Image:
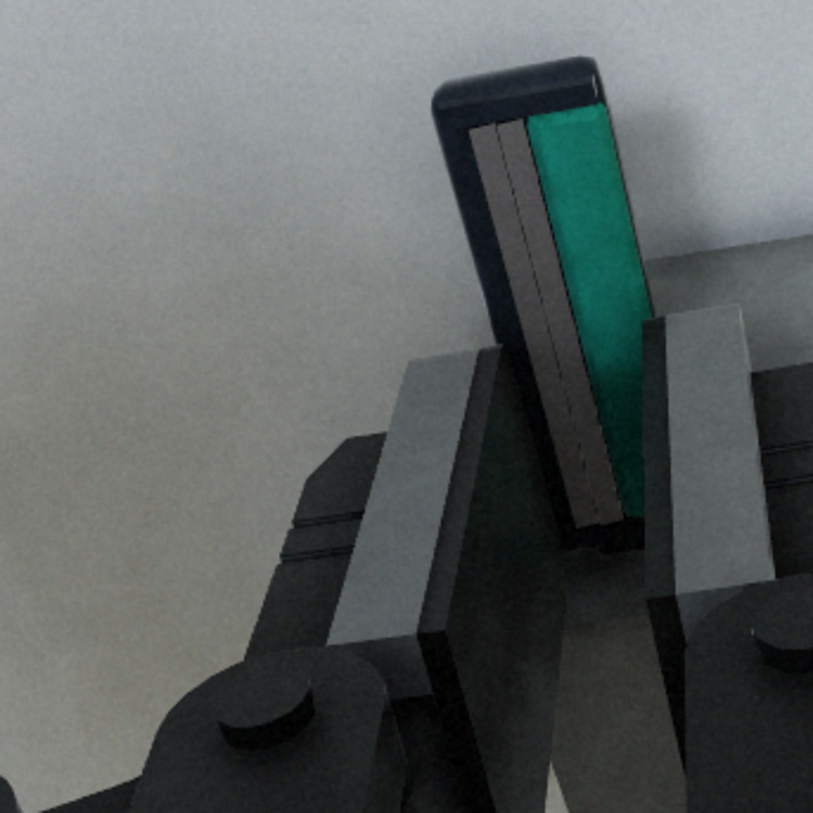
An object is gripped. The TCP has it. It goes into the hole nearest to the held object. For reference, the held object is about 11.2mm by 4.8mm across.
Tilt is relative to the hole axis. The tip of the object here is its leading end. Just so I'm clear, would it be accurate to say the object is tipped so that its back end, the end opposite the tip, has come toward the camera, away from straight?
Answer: No
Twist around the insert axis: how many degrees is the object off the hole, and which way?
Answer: 2°, clockwise
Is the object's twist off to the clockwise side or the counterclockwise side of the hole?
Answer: clockwise
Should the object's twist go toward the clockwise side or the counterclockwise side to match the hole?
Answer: counterclockwise
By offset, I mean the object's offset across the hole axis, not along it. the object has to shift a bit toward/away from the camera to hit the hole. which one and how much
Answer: away, 3.4 mm
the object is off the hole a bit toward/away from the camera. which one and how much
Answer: toward, 3.4 mm
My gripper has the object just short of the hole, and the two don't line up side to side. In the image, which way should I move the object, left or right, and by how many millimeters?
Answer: Right, 1.8 mm
